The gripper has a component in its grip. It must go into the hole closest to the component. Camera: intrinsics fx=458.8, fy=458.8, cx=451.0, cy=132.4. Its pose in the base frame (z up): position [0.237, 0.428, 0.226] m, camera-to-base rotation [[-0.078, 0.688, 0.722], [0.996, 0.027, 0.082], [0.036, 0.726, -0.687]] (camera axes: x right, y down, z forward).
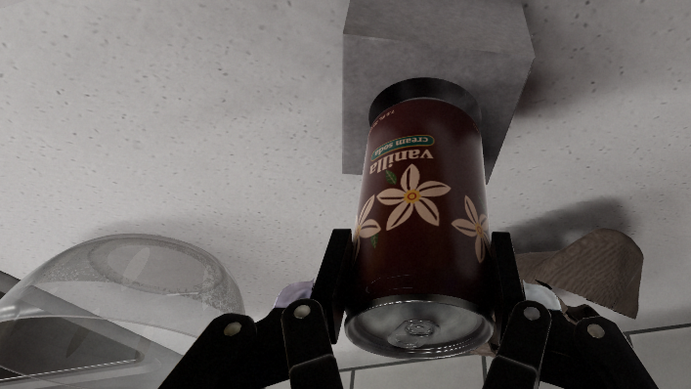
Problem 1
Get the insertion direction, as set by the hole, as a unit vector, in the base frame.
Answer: [0.00, 0.00, -1.00]

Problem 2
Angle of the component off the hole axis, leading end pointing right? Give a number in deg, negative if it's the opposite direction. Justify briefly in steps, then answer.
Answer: Leading end at (425, 130)
50 mm back along its center line: (422, 209)
If it were straight, that would be at (425, 210)
The difference has a component of 2.4 px left
At about 2.25 px/mm, that's 2.4 / 2.25 = 1.1 mm
Its tail end leans asin(1.1 / 50) = 1° that way, so its leading end points right
So: 1

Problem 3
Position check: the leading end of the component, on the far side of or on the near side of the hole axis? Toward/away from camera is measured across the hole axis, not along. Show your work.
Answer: Leading end at (425, 130), hole at (425, 120)
Gap along the axis ≈ 2.3 mm
Pushed straight in, it lands at (425, 126)
Its miss has a component of 6.0 px to the far side
Scale that way ≈ 1.35 px/mm
Offset = 6.0 / 1.35 = 4.4 mm
So: far side

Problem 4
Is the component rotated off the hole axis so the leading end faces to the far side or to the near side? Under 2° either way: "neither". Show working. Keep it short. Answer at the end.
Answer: If it were straight, the component would be seen about 46° from end-on
It's seen about 45° from end-on
Its tail end leans 46 - 45 = 1° to the near side, so its leading end points to the far side
So: neither

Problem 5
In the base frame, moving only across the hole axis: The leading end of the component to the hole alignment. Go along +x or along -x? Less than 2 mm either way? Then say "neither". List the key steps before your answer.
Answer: Move right ≈ -0.1 mm, along [-0.03, 1.00, 0.00]
Move to the far side ≈ -4.4 mm, along [1.00, 0.03, 0.00]
x: -0.1 × -0.03 + -4.4 × 1.0 = -4.4 mm
So: -x

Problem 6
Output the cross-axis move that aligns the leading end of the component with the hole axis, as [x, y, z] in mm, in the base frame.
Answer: [-4.4, -0.3, 0.0]

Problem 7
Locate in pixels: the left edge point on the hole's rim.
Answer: (368, 120)

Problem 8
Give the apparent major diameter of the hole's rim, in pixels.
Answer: 113 px

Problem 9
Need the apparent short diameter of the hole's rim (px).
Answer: 79 px

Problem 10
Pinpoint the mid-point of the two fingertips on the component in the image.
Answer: (422, 242)

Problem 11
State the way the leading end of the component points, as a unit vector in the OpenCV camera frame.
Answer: [-0.02, -0.71, 0.70]

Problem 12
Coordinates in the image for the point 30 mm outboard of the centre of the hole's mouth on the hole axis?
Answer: (425, 165)
